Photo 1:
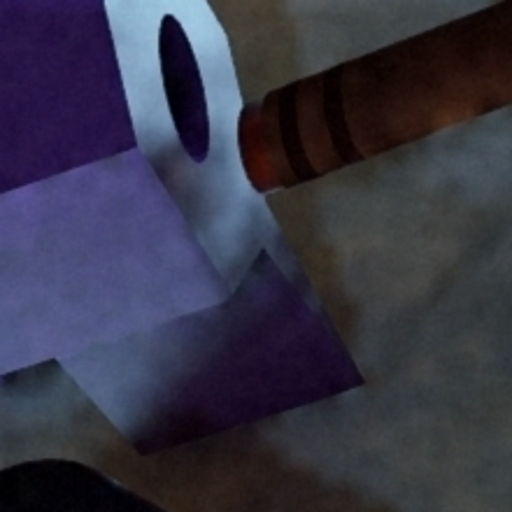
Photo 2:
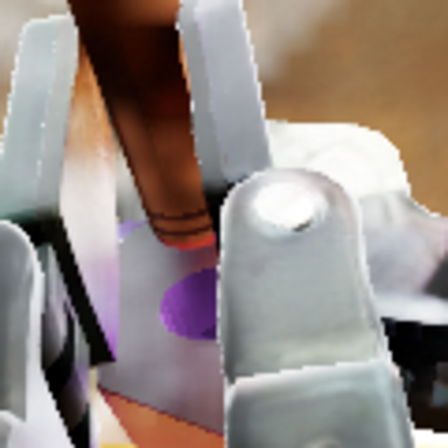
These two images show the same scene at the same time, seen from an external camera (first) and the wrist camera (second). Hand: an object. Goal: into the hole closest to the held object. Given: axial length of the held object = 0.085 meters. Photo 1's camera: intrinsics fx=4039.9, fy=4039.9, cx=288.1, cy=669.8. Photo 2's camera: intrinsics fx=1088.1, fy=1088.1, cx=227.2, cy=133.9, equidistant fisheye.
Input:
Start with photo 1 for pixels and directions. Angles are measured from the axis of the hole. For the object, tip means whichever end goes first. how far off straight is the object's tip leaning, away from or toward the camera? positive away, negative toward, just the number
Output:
+3°

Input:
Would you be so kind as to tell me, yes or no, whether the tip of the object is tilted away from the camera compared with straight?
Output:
Yes

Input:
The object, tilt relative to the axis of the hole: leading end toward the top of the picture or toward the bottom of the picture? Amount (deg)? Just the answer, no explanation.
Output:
down, 2°

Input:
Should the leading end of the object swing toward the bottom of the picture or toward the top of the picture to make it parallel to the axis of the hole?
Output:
up

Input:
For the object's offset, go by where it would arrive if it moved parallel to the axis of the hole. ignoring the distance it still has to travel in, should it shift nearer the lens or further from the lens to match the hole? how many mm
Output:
nearer the lens, 9.4 mm

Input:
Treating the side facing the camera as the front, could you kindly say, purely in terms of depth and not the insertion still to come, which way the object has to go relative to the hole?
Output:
Toward the front

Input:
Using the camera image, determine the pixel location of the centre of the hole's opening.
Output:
(184, 87)

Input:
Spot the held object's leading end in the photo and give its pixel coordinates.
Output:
(250, 150)

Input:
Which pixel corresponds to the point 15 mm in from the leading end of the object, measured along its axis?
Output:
(384, 99)

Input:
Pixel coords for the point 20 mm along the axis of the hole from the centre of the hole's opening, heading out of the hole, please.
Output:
(371, 23)

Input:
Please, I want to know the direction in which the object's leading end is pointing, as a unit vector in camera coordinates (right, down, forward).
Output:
[-0.89, 0.30, 0.35]

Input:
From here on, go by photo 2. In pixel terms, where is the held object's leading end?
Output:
(193, 230)

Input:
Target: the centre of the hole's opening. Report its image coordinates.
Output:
(216, 302)

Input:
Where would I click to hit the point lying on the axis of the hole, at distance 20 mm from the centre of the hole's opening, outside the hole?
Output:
(195, 237)

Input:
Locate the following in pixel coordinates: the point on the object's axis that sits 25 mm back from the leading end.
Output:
(168, 147)

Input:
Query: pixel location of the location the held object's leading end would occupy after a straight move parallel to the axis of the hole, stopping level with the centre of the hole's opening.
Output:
(195, 235)

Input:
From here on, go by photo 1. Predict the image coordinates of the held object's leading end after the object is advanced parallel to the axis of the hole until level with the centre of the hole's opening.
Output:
(234, 156)
